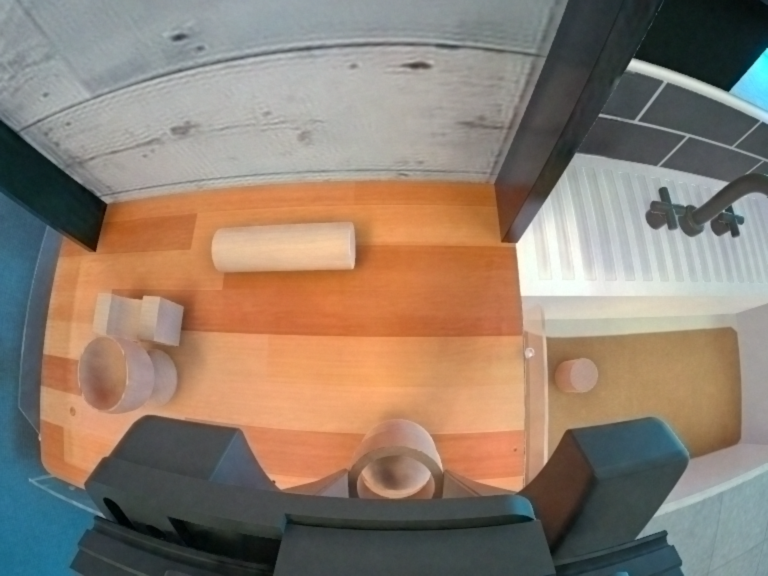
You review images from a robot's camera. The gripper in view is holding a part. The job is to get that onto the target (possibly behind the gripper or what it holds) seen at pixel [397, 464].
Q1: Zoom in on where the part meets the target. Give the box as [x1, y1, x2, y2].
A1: [300, 370, 460, 530]
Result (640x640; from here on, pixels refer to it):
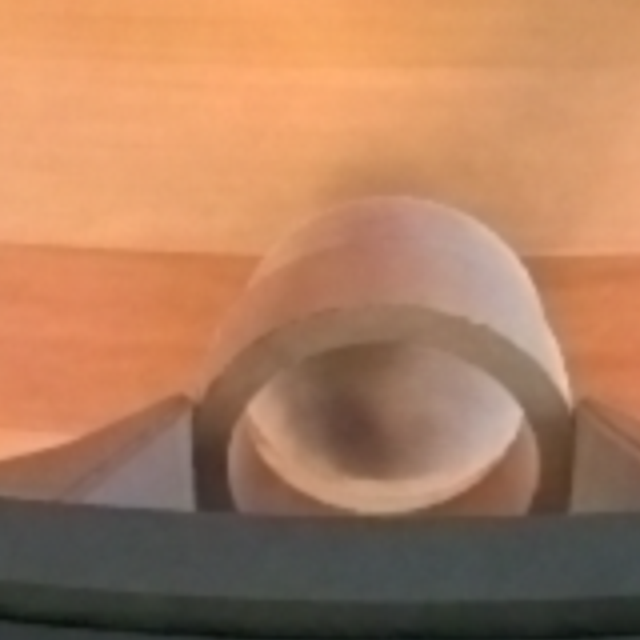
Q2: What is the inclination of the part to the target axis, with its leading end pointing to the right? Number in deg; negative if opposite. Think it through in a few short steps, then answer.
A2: Leading end at [383, 399]
10 mm back along its center line: [383, 445]
If it were straight, that would be at [382, 420]
The difference has a component of 0.3 px to the right
At about 9.43 px/mm, that's 0.3 / 9.43 = 0.0 mm
Its rear end leans asin(0.0 / 10) = 0° that way
Final answer: 0
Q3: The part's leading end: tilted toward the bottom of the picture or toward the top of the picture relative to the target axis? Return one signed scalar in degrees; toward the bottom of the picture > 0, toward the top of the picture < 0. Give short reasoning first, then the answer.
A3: Leading end at [383, 399]
10 mm back along its center line: [383, 445]
If it were straight, that would be at [382, 420]
The difference has a component of 26.2 px toward the bottom of the picture
At about 8.73 px/mm, that's 26.2 / 8.73 = 3.0 mm
Its rear end leans asin(3.0 / 10) = 17° that way, so its leading end points toward the top of the picture
Final answer: -17
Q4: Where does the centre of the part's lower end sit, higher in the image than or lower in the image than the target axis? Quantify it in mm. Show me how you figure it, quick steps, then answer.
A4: Leading end at [383, 399], target at [390, 378]
Gap along the axis ≈ 8.3 mm
Pushed straight on, it lands at [383, 384]
Its miss has a component of 5.5 px toward the bottom of the picture
Scale that way ≈ 7.98 px/mm
Offset = 5.5 / 7.98 = 0.7 mm
Final answer: 0.7 mm lower
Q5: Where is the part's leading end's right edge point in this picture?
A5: [565, 395]
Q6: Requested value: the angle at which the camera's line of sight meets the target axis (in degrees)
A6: 13
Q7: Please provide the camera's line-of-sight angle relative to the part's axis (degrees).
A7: 31
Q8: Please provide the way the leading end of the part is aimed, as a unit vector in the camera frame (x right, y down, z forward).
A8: [0.03, -0.05, 1.00]
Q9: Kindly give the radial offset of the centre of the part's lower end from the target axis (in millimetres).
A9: 1.1
